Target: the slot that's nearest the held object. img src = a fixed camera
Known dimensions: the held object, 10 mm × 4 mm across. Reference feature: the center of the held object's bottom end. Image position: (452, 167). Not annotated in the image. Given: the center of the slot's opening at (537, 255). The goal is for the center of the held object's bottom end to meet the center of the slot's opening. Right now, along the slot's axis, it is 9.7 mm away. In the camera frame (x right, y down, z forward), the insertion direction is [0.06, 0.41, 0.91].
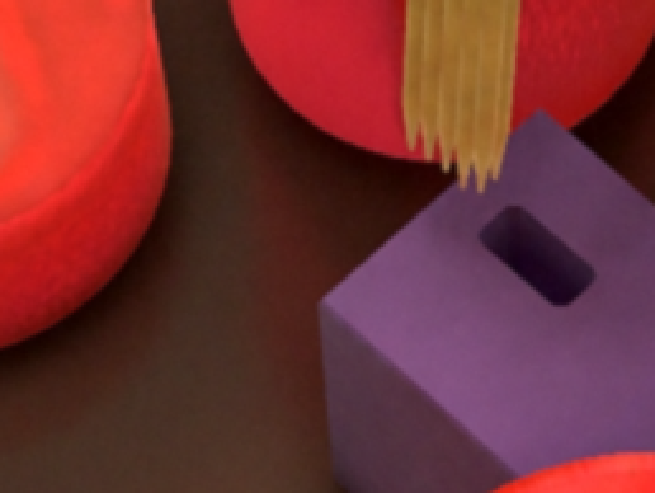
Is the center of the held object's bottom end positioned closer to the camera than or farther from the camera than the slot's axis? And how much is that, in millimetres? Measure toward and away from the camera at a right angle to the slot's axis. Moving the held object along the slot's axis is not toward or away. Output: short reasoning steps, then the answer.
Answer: Bottom at (452, 167), slot at (537, 255)
Gap along the axis ≈ 9.7 mm
Pushed straight in, it lands at (453, 219)
Its miss has a component of 38.0 px farther from the camera
Scale that way ≈ 9.46 px/mm
Offset = 38.0 / 9.46 = 4.0 mm
=> 4.0 mm farther

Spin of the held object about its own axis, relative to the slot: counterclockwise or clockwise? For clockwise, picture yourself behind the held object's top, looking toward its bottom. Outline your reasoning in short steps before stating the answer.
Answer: Across its bottom, its midline runs from (415, 141) to (488, 193)
Matched to the slot, that would run from (418, 138) to (485, 196)
So it's rolled about 6° counterclockwise
=> Counterclockwise

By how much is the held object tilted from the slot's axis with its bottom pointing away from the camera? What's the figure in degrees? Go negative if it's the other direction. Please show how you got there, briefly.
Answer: Bottom at (452, 167)
20 mm back along its center line: (459, 44)
If it were straight, that would be at (448, 54)
The difference has a component of 9.2 px farther from the camera
At about 9.86 px/mm, that's 9.2 / 9.86 = 0.9 mm
Its top leans asin(0.9 / 20) = 3° that way, so its bottom points closer to the camera
=> -3

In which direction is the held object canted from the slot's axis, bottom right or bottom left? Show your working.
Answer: Bottom at (452, 167)
20 mm back along its center line: (459, 44)
If it were straight, that would be at (448, 54)
The difference has a component of 11.6 px right
At about 11.44 px/mm, that's 11.6 / 11.44 = 1.0 mm
Its top leans asin(1.0 / 20) = 3° that way, so its bottom points left
=> Left

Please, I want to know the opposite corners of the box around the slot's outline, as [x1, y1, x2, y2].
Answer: [472, 199, 602, 312]

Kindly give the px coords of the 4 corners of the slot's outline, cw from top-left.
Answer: (472, 236), (514, 199), (602, 275), (560, 312)

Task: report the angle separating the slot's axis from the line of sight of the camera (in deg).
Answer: 29

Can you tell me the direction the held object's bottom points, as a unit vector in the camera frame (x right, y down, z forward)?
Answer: [0.01, 0.46, 0.89]
